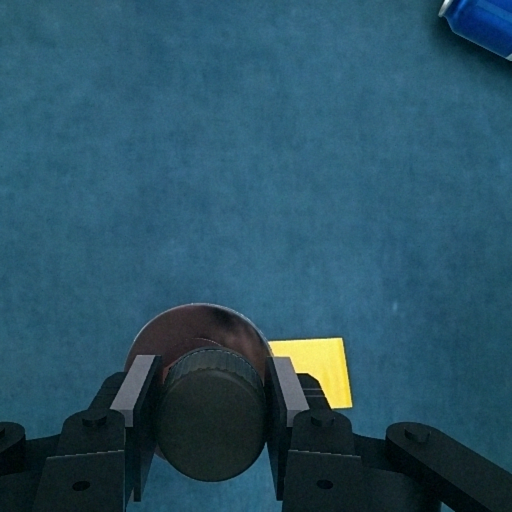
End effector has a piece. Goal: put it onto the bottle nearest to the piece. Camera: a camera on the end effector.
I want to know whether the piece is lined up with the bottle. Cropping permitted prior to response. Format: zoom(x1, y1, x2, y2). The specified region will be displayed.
zoom(120, 302, 330, 512)
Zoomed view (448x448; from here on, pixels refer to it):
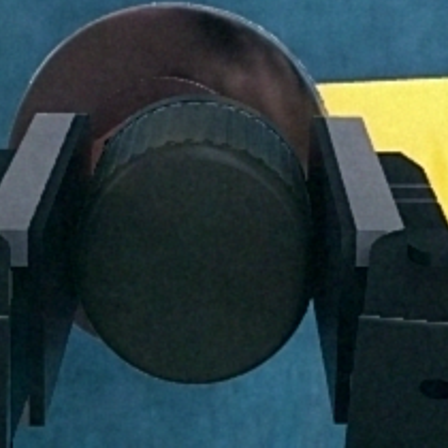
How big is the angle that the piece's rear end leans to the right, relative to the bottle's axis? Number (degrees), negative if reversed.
-1
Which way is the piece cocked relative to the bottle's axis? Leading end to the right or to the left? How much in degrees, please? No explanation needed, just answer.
Right, 1 deg
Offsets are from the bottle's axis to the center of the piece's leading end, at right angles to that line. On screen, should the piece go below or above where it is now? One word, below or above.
above
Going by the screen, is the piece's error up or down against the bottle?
The error is down on the screen.
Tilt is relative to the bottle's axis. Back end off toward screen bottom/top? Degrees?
Toward screen bottom, 17°
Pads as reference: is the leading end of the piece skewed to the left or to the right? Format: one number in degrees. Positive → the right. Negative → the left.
0
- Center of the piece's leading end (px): [199, 205]
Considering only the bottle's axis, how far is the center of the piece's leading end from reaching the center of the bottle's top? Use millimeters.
Unclear from nearly end-on: probably 2 to 20 mm. A side view would settle it.
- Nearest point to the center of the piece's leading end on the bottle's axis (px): [160, 187]
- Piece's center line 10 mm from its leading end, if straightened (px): [199, 210]
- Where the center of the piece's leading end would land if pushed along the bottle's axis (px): [199, 203]
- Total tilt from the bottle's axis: 17 deg
